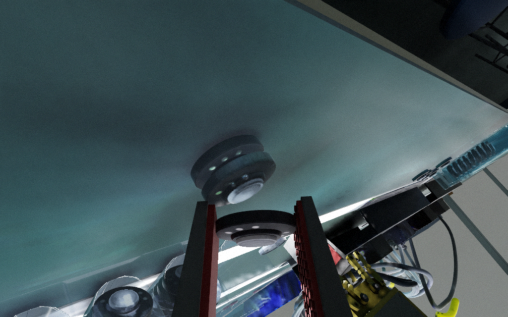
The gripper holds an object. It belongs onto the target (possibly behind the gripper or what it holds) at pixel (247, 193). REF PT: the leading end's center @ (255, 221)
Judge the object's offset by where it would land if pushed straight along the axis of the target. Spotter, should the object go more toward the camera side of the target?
Yes
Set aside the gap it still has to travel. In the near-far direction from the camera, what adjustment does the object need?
Move it nearer the camera.
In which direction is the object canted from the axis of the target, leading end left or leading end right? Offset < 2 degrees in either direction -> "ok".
right
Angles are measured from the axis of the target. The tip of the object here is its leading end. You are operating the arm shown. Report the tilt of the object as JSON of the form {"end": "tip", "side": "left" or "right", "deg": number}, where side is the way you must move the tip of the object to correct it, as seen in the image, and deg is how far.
{"end": "tip", "side": "left", "deg": 25.7}
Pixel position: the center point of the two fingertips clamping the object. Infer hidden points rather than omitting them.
(255, 219)
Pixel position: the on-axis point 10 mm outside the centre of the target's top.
(258, 212)
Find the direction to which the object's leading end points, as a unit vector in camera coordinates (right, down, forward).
[-0.06, -0.90, 0.42]
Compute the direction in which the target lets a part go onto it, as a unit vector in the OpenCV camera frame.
[-0.49, -0.79, 0.37]
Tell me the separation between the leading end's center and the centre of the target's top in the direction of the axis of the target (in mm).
12
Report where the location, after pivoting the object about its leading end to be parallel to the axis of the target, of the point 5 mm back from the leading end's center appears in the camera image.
(260, 231)
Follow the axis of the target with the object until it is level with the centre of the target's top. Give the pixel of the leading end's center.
(242, 199)
